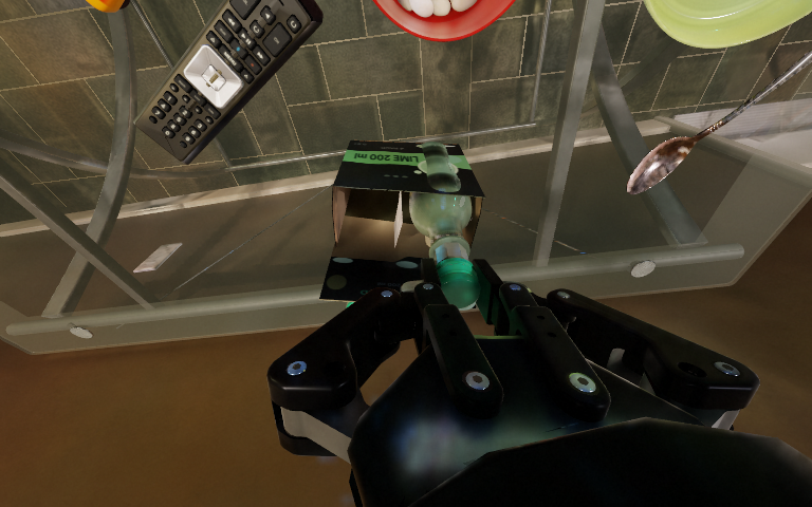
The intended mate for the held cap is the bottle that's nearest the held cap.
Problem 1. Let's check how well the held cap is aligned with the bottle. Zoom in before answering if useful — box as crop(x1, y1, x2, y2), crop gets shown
crop(390, 220, 500, 330)
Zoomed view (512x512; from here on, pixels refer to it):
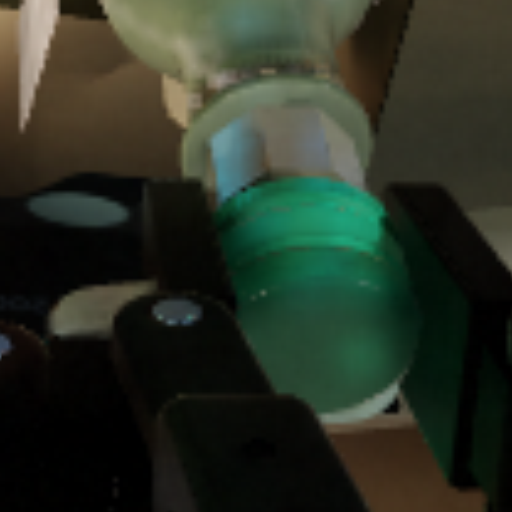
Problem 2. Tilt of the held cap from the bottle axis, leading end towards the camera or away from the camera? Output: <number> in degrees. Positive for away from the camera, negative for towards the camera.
0
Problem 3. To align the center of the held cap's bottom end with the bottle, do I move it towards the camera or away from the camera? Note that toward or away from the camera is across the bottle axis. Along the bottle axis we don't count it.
Away
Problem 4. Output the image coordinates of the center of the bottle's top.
[291, 226]
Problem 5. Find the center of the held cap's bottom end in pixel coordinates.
[293, 252]
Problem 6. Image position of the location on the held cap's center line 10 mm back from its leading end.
[305, 311]
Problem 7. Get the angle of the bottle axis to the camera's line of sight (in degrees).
44
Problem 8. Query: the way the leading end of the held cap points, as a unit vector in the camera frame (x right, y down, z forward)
[-0.01, -0.65, 0.76]
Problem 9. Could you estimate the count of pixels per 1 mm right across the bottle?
7.8
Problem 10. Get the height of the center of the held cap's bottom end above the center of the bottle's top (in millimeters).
6.5
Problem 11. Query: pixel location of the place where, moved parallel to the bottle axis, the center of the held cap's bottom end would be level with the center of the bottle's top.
[286, 217]
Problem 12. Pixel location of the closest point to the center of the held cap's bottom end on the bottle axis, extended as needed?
[298, 261]
